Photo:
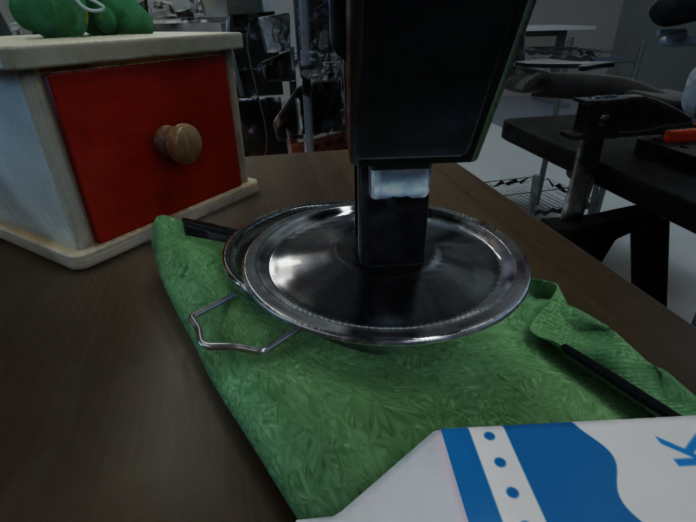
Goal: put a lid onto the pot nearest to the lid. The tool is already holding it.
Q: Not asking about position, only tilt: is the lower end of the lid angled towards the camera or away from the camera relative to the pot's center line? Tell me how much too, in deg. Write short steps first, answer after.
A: Lower end at (383, 258)
10 mm back along its center line: (384, 233)
If it were straight, that would be at (383, 233)
The difference has a component of 0.1 px towards the camera
At about 1.23 px/mm, that's 0.1 / 1.23 = 0.1 mm
Its top leans asin(0.1 / 10) = 1° that way, so its lower end points away from the camera
Answer: Away, 1°
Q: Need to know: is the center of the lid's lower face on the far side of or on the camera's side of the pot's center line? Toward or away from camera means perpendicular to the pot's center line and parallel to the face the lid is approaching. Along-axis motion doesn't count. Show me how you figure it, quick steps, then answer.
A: Lower end at (383, 258), pot at (341, 241)
Gap along the axis ≈ 6.6 mm
Pushed straight on, it lands at (382, 274)
Its miss has a component of 32.7 px towards the camera
Scale that way ≈ 1.2 px/mm
Offset = 32.7 / 1.2 = 27.3 mm
Answer: Camera's side
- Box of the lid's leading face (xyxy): [243, 205, 528, 349]
